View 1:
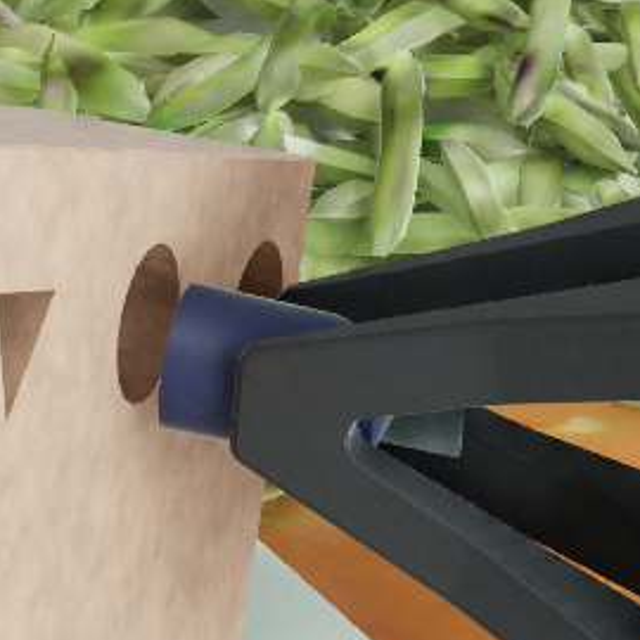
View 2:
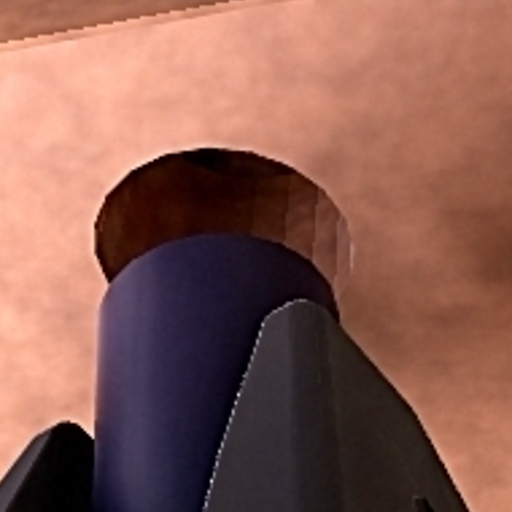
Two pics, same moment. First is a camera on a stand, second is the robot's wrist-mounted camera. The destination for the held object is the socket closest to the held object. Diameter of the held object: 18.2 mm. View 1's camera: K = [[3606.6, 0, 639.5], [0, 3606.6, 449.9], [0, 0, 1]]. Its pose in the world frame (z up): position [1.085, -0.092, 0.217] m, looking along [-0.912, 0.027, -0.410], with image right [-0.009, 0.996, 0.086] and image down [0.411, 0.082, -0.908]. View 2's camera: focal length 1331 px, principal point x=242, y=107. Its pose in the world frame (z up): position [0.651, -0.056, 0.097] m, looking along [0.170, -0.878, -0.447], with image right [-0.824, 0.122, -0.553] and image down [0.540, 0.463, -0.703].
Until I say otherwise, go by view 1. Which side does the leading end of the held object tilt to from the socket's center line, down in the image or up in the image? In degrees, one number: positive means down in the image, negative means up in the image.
-1
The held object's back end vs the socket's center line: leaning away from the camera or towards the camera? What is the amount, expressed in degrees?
8° away
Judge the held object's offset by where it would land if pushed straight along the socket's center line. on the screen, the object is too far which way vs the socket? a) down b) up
a
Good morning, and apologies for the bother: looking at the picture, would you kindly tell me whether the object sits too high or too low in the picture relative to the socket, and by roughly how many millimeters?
Too low, by 3.1 mm
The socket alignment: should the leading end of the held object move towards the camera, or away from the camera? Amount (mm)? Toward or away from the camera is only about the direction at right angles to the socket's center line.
0.4 mm away
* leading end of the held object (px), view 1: x=179, y=355
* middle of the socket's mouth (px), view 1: x=148, y=324
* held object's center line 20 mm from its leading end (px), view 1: x=337, y=389
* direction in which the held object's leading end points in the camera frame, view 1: [-0.98, -0.21, 0.06]
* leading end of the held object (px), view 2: x=218, y=323
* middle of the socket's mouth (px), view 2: x=222, y=251
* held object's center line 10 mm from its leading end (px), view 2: x=224, y=426
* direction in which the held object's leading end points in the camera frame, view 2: [-0.06, -0.59, 0.81]
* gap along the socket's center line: 4.8 mm
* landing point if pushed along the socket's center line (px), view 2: x=224, y=280
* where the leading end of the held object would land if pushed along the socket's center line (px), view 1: x=142, y=348
